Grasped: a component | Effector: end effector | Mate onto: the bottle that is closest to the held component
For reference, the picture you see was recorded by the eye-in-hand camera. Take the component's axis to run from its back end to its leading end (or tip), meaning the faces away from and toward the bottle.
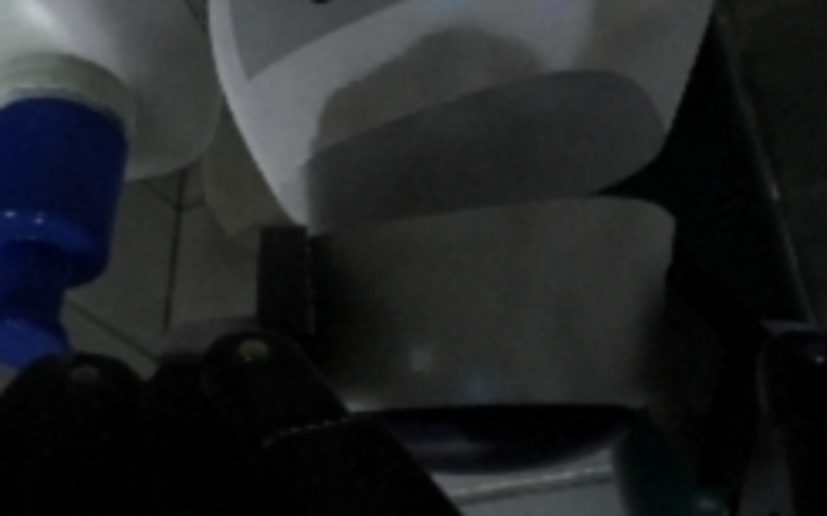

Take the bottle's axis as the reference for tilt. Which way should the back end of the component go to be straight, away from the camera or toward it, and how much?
Toward the camera, 20 degrees.
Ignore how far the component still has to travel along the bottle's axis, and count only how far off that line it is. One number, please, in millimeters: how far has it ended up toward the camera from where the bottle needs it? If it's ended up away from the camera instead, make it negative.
-2.4 mm
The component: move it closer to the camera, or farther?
Closer
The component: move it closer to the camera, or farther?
Closer
